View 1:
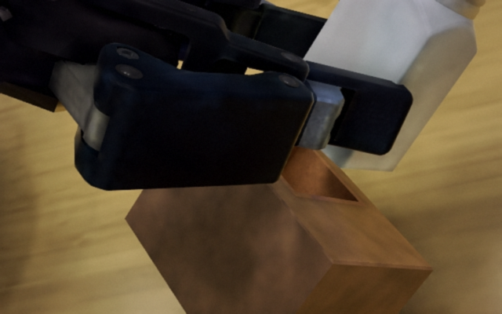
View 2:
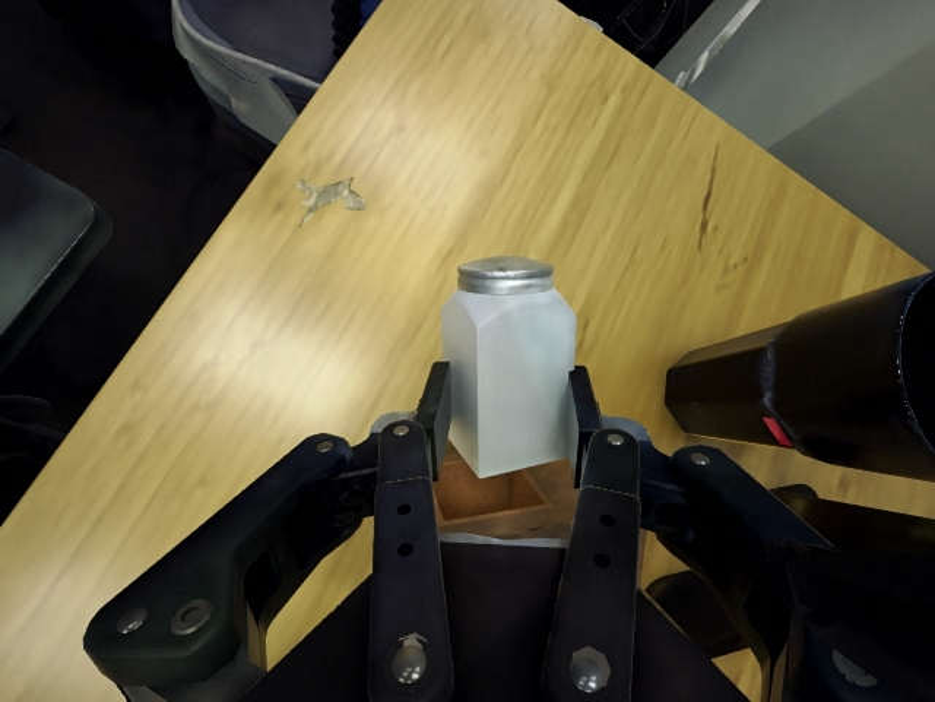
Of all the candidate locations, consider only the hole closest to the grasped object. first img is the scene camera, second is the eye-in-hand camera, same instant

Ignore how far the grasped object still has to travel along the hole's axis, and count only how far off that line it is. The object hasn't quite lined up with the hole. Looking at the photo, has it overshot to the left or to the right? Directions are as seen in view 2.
It has overshot to the right.
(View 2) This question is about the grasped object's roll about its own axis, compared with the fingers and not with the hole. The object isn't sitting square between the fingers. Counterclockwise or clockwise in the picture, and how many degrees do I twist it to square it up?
Clockwise, 27.4°
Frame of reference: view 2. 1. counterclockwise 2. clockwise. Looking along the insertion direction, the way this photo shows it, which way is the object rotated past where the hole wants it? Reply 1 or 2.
1
